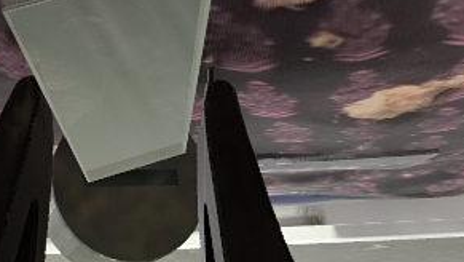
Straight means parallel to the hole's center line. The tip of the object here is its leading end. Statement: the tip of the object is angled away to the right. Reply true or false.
true
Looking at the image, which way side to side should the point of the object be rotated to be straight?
Left
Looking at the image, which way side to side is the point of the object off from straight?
Right
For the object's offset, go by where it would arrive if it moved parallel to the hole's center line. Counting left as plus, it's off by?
3.5 mm
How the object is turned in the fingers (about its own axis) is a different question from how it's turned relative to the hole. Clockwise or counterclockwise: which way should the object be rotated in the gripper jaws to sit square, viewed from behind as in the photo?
Clockwise
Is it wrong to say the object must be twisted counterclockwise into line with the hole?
Yes
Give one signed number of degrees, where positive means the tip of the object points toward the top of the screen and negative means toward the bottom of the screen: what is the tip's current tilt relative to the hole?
2
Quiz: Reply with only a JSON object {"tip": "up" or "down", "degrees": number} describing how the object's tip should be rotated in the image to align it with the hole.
{"tip": "down", "degrees": 2}
